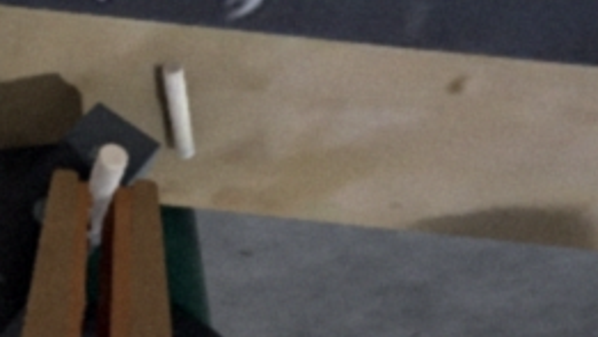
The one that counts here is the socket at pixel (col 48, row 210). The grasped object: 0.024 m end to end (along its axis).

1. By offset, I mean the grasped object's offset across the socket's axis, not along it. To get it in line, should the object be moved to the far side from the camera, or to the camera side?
To the far side from the camera, 0.8 mm.

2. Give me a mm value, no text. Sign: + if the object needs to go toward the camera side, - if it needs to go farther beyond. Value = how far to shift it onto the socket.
-0.8

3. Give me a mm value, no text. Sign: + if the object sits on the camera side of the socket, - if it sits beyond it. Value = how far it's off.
0.8

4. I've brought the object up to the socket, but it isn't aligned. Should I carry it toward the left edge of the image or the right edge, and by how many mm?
The left edge, 8.4 mm

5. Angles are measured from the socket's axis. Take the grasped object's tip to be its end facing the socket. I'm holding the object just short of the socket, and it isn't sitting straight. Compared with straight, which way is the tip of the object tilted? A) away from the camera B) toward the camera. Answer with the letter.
B

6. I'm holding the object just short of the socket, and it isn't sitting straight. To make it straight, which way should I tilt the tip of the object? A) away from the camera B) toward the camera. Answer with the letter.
A

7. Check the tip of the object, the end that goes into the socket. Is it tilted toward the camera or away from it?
Toward the camera
